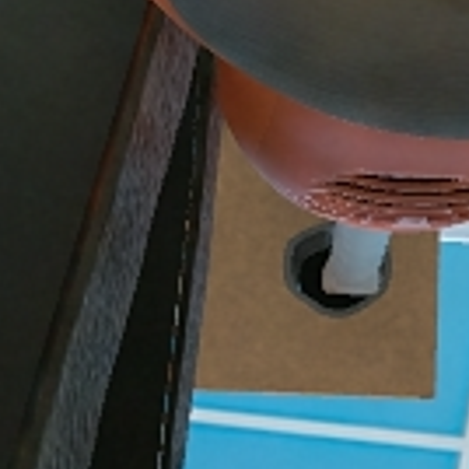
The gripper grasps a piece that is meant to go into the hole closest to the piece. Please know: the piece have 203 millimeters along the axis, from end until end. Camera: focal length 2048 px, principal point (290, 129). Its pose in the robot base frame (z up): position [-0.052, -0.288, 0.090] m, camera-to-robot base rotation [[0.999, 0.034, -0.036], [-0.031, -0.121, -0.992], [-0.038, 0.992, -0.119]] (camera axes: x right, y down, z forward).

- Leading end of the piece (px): (348, 290)
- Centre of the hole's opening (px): (337, 265)
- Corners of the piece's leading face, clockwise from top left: (325, 284), (371, 287), (371, 296), (324, 294)
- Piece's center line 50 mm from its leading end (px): (364, 214)
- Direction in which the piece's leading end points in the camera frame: [0.00, 0.21, 0.98]
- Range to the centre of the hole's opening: 22.9 cm
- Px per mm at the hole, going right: 9.0
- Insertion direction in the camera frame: [0.03, 0.12, 0.99]

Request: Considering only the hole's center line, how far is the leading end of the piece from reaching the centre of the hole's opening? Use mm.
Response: Unclear when looking along the axis: about 0 to 19 mm. A look from the side would help.
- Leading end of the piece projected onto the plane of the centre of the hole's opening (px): (348, 291)
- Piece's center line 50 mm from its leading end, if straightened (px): (346, 266)

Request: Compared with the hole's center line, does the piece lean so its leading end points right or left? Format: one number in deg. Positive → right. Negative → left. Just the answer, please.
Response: -1.8

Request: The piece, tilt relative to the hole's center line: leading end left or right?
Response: Left

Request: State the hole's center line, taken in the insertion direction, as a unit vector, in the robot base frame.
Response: [0.00, -1.00, 0.00]

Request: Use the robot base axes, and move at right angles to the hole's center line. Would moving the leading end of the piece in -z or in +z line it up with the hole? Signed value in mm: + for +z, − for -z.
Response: -2.8

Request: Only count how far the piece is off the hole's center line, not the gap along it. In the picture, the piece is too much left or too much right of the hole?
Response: Too much right

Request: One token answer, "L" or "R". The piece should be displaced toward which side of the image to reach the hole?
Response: L

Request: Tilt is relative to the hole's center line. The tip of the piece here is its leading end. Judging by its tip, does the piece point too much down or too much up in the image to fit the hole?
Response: down

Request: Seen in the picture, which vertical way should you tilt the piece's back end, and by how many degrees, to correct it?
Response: Down, 5.2°

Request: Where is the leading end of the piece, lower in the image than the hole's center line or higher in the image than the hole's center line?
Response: Lower

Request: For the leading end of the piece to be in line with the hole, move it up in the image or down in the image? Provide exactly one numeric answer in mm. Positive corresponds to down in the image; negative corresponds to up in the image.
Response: -2.8

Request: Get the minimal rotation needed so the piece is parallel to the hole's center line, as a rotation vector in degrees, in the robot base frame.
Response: [5, 0, 2]

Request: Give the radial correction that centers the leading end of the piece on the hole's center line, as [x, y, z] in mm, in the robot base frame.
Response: [-1.3, 0.0, -2.8]
